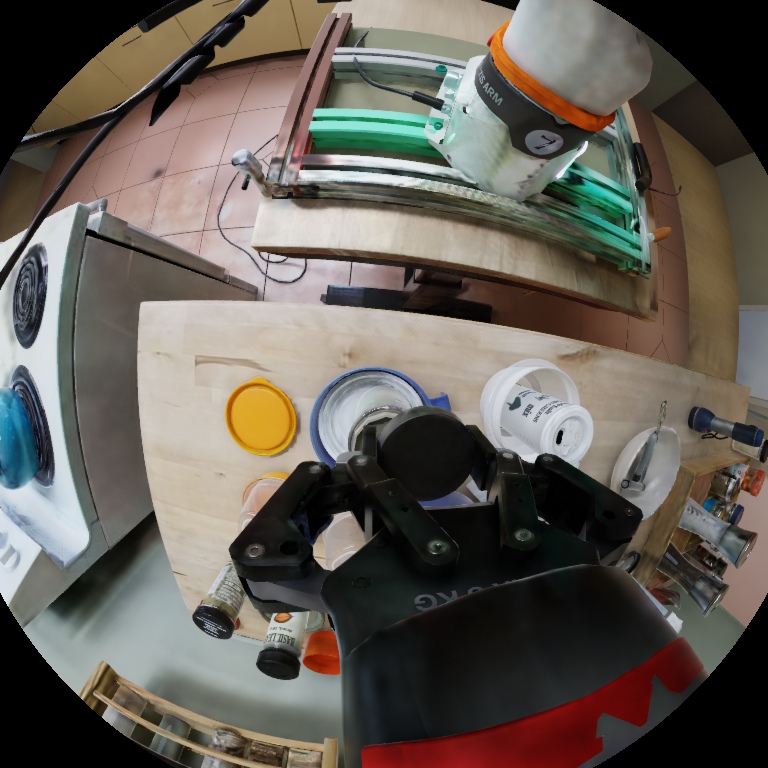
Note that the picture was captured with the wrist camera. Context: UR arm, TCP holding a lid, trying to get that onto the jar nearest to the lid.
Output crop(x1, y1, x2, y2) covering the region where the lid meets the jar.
crop(310, 340, 510, 540)
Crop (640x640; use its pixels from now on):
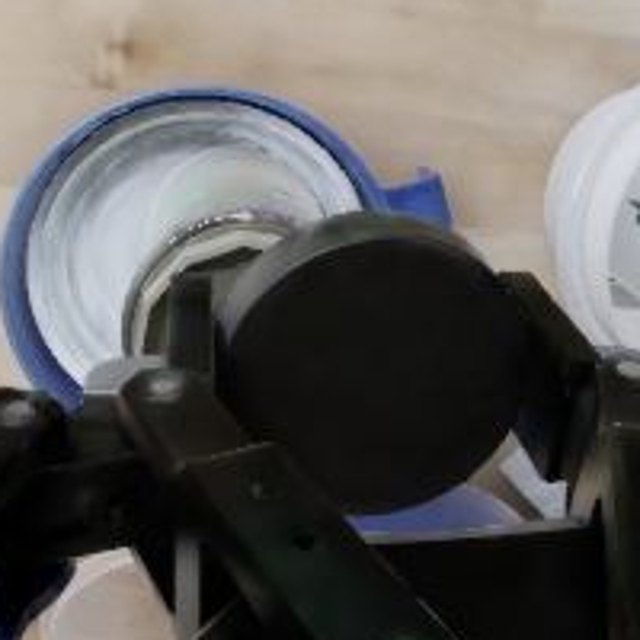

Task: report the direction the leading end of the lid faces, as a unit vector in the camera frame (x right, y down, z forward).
[-0.06, -0.23, 0.97]

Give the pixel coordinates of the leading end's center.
(364, 352)

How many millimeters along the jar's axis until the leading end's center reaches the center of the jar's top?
20.1 mm

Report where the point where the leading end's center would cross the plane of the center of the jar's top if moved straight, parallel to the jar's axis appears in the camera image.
(347, 314)

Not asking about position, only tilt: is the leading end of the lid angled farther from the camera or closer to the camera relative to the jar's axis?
Closer

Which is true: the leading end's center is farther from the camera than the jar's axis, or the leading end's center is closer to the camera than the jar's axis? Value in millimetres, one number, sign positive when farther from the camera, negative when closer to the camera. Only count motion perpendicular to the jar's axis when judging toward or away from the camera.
-2.0

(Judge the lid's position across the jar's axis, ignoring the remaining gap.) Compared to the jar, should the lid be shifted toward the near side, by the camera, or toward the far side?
Toward the far side, 2.0 mm.

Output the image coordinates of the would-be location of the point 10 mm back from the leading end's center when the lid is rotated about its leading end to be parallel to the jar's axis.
(375, 375)

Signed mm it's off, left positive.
-19.2 mm

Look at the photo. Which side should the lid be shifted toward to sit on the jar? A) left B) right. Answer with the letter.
A

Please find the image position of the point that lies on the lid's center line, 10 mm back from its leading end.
(376, 380)

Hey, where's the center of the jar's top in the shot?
(250, 353)
